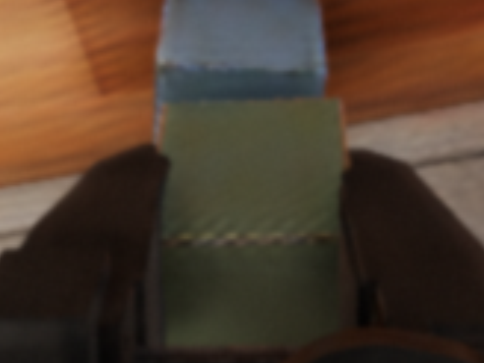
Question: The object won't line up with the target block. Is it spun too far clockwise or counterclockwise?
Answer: It's spun 7° too far counterclockwise.
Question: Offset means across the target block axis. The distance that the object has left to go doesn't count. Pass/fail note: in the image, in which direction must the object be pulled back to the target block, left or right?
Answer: Left
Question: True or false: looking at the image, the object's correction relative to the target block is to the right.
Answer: False
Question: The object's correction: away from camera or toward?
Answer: Toward the camera.
